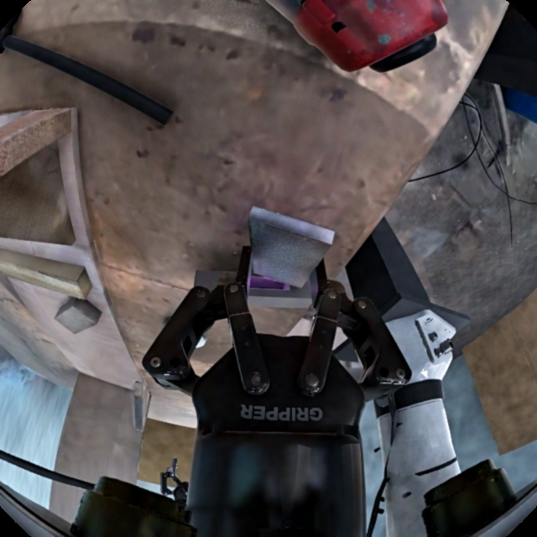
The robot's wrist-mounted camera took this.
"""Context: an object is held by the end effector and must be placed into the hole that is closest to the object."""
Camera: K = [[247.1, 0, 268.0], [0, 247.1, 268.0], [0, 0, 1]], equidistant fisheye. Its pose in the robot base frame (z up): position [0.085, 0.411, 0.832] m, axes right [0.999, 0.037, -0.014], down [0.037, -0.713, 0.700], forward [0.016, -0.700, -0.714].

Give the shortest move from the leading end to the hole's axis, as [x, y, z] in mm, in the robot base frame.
[-17.0, -1.2, 2.7]
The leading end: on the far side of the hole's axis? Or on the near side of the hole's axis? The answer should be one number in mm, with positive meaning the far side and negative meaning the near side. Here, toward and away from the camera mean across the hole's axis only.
4.0
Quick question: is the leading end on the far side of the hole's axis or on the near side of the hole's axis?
Far side
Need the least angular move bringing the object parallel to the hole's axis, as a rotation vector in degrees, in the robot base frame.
[-5, 0, 0]
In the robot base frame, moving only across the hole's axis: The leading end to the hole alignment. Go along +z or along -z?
+z
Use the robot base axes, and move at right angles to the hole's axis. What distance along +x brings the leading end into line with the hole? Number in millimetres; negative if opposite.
-17.0
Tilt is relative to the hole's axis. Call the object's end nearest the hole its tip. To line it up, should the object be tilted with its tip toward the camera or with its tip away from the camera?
Tilt it 5° with its tip toward the camera.
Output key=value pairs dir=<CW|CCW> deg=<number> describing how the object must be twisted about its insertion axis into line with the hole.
dir=CCW deg=15
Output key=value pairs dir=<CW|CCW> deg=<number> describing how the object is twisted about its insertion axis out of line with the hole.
dir=CW deg=15
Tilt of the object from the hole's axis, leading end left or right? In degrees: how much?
1 degree left
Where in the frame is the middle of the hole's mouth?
(260, 282)
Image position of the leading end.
(278, 276)
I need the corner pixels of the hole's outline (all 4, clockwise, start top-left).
(235, 276), (286, 278), (286, 289), (234, 286)
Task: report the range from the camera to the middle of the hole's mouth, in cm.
24.1 cm
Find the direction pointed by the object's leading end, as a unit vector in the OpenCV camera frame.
[-0.03, 0.29, 0.96]
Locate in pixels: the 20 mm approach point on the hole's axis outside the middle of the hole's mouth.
(260, 275)
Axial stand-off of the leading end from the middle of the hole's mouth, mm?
Unclear at this size: roughly 0 to 21 mm. A closer look would settle it.
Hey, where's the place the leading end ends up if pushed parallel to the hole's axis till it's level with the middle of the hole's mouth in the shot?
(277, 280)
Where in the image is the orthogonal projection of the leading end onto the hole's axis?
(260, 279)
